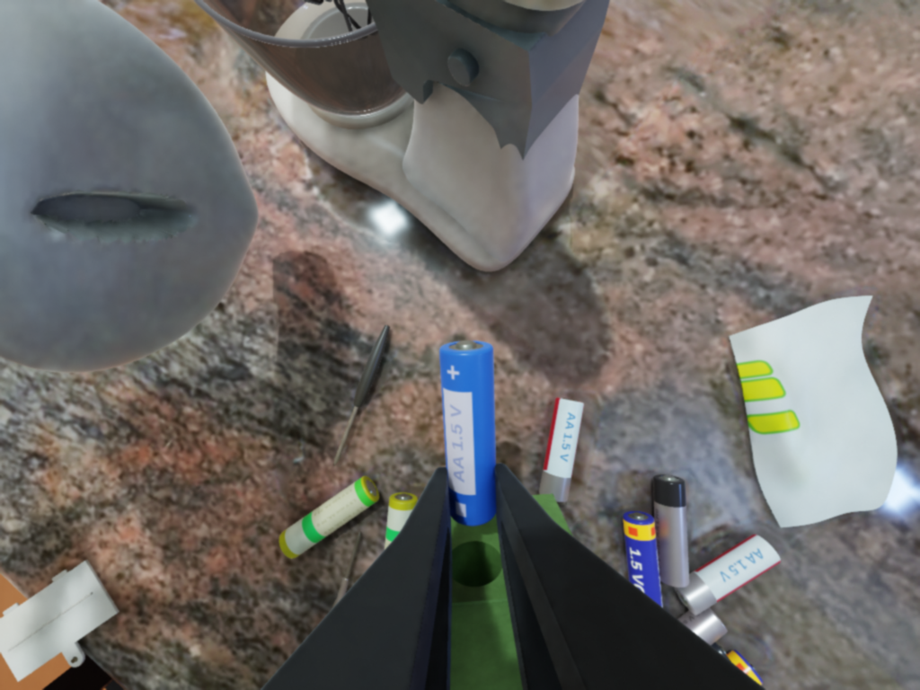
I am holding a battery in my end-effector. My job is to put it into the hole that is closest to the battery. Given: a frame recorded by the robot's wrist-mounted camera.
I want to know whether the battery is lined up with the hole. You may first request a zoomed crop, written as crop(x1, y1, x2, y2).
crop(300, 290, 670, 660)
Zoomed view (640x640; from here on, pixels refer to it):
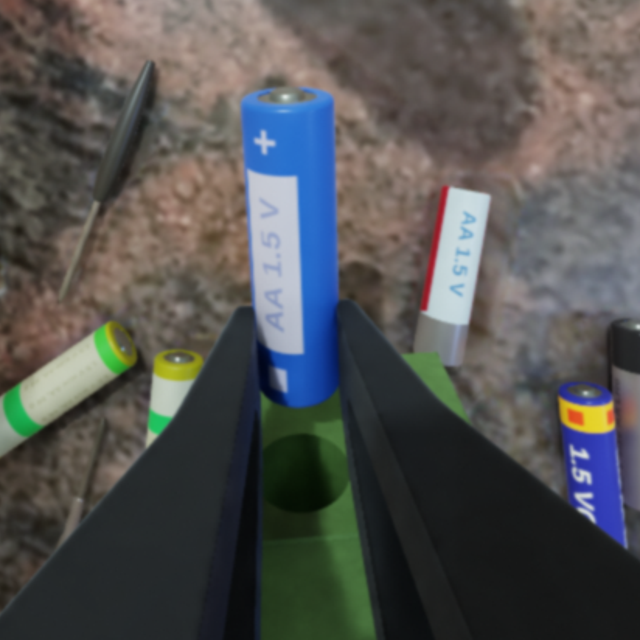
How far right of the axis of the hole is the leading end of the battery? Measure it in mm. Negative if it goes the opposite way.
0
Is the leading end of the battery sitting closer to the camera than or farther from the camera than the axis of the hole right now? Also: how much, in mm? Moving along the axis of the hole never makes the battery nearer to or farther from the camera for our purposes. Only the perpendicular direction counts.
0 mm
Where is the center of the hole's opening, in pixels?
(301, 470)
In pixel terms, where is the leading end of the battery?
(298, 381)
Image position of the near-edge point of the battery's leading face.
(300, 411)
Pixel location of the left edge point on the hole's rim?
(253, 472)
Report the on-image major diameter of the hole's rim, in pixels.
96 px
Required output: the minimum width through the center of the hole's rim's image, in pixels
79 px
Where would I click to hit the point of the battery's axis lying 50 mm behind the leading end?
(286, 93)
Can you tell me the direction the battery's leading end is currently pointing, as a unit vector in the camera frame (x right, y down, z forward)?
[0.04, 0.97, 0.23]
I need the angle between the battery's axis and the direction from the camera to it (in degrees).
52 degrees
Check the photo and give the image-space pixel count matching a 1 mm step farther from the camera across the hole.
4.7
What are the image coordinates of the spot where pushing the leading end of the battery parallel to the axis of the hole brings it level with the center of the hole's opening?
(303, 472)
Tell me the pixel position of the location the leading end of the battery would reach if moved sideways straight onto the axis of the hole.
(296, 379)
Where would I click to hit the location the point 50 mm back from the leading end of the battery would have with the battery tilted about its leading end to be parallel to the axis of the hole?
(283, 93)
